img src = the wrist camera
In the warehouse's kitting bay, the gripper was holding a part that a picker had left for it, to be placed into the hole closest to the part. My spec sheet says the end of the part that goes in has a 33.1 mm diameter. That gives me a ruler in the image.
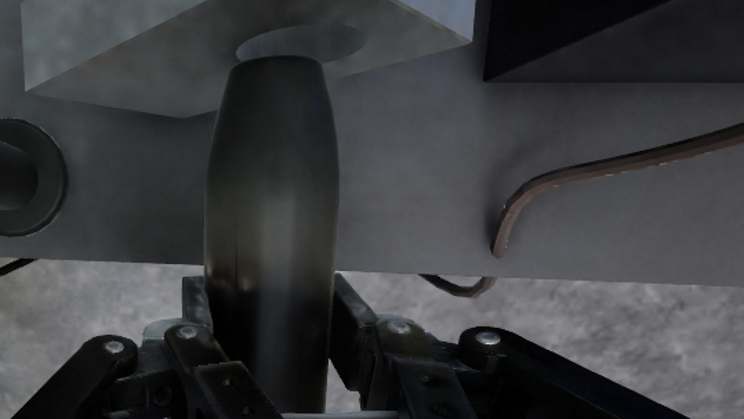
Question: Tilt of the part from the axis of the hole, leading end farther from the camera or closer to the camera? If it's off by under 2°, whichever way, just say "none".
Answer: closer

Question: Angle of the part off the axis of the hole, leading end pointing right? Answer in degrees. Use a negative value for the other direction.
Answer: 1.0

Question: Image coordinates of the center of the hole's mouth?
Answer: [299, 48]

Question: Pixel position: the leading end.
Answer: [275, 63]

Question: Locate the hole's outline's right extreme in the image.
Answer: [366, 42]

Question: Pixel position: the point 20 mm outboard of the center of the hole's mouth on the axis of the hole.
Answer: [297, 125]

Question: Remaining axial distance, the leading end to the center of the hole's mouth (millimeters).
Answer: 3.2 mm

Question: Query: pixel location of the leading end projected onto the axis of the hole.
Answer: [299, 61]

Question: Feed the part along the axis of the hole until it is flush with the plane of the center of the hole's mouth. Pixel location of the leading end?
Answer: [275, 51]
